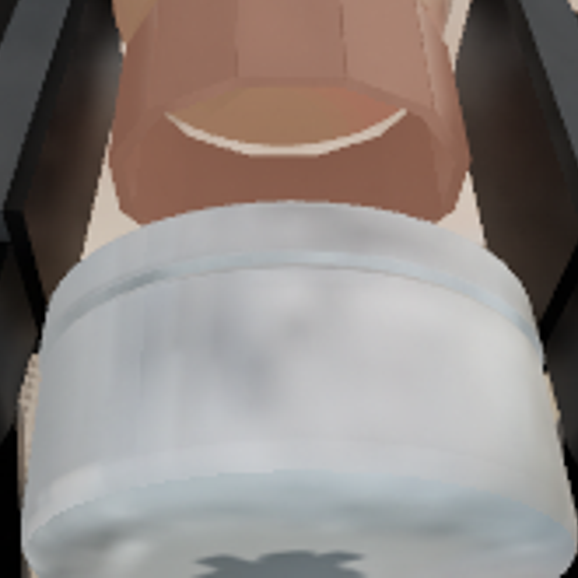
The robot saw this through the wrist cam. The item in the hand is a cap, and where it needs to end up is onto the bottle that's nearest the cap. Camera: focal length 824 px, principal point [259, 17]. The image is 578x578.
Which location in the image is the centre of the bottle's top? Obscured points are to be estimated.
[288, 188]
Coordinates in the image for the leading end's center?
[287, 338]
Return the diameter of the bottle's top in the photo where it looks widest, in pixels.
361
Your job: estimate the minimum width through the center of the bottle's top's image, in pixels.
193
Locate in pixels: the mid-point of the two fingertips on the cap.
[292, 43]
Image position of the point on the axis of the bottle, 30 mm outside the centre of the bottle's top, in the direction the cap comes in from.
[291, 547]
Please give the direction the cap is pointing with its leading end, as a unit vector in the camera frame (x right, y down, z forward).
[0.00, -0.67, 0.74]
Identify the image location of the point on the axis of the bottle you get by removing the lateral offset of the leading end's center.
[289, 336]
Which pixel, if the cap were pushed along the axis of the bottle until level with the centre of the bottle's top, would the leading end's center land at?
[286, 190]
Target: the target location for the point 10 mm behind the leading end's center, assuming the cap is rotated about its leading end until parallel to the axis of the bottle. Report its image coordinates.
[288, 467]
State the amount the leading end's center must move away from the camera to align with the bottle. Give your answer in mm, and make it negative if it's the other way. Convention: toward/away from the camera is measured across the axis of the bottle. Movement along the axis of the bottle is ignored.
-0.5
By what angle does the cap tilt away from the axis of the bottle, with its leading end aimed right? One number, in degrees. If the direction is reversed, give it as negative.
-0.8
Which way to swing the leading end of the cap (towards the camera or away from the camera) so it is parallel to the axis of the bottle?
Towards
